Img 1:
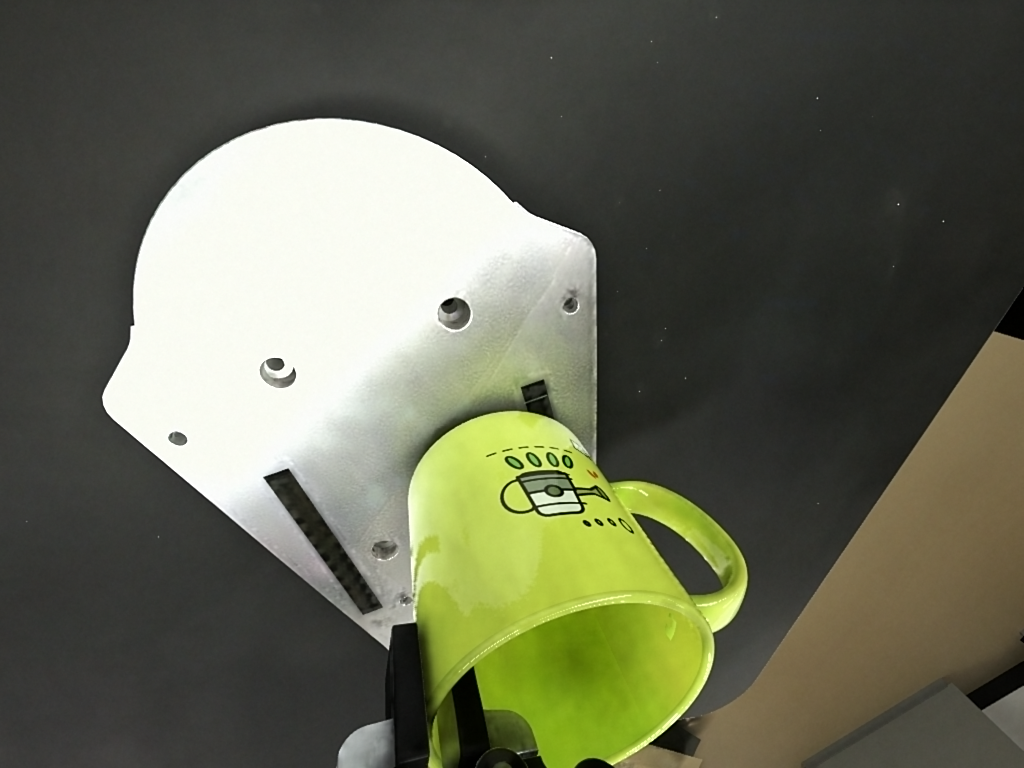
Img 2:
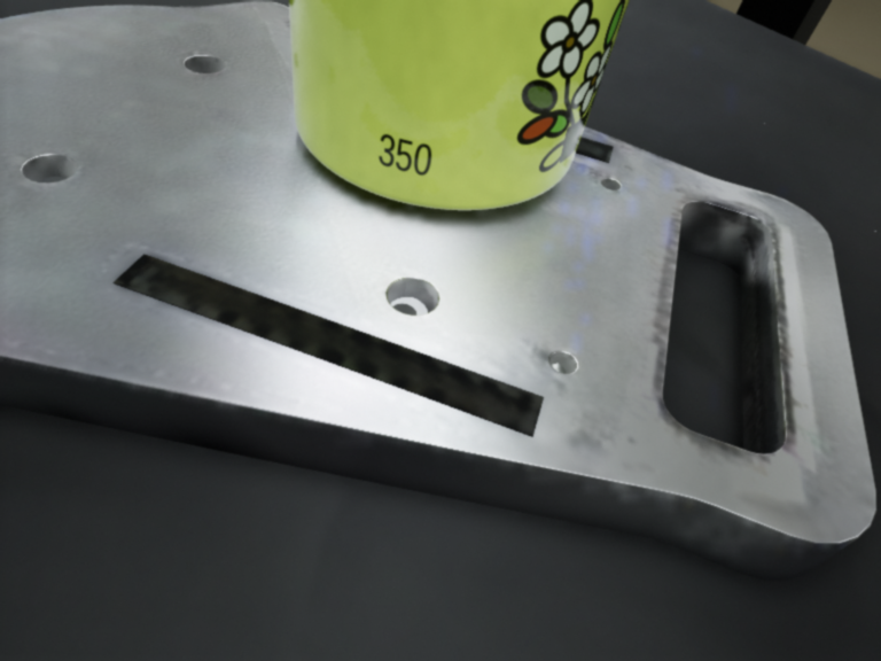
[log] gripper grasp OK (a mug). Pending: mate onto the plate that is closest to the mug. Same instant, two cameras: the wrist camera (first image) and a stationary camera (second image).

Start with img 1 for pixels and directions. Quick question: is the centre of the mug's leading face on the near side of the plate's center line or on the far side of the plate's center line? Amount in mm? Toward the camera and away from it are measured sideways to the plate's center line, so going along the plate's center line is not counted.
far side, 11.7 mm
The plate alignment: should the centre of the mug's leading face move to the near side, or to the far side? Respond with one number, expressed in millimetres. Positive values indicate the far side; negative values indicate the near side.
-11.7
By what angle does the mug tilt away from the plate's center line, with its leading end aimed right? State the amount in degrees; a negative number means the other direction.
-1
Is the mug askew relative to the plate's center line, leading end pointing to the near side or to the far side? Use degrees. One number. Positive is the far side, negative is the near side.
1
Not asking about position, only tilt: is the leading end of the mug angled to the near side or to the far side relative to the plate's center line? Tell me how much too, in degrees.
far side, 1°
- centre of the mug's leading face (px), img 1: (501, 488)
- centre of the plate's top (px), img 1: (429, 475)
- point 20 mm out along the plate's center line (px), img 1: (432, 505)
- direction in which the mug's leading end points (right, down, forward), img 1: [-0.24, -0.43, 0.87]
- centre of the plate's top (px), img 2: (347, 179)
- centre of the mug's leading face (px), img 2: (436, 131)
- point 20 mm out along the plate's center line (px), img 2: (349, 114)
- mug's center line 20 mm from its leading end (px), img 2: (446, 66)
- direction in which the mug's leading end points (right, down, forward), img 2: [-0.14, 0.67, 0.73]
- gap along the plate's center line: 5.8 mm
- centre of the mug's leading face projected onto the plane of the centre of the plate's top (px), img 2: (433, 148)
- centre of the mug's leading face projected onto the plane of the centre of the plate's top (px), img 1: (498, 480)
